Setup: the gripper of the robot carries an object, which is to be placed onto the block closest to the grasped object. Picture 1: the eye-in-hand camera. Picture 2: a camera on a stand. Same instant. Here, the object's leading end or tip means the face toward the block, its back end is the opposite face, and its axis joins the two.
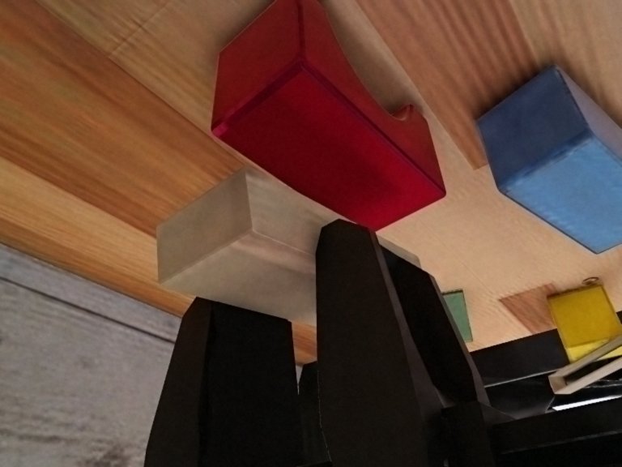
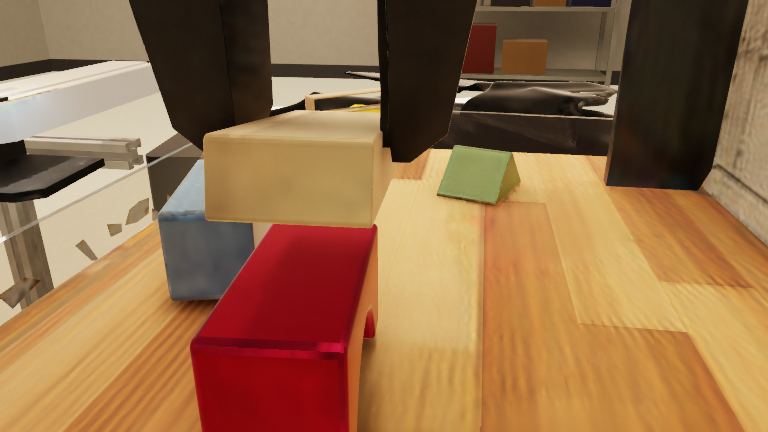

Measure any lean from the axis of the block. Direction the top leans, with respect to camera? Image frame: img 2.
Away from the camera.
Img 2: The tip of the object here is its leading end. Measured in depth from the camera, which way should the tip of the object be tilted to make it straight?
Away from the camera
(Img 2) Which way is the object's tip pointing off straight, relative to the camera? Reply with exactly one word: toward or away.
toward
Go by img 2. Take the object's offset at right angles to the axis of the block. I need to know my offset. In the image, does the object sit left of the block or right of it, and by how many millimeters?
Right of it, 5.6 mm
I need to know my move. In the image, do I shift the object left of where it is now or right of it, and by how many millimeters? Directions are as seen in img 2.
Left of it, 5.6 mm
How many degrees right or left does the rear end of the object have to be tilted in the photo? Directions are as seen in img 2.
2° left.
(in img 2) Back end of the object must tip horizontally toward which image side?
Left
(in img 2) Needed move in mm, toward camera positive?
-8.0 mm
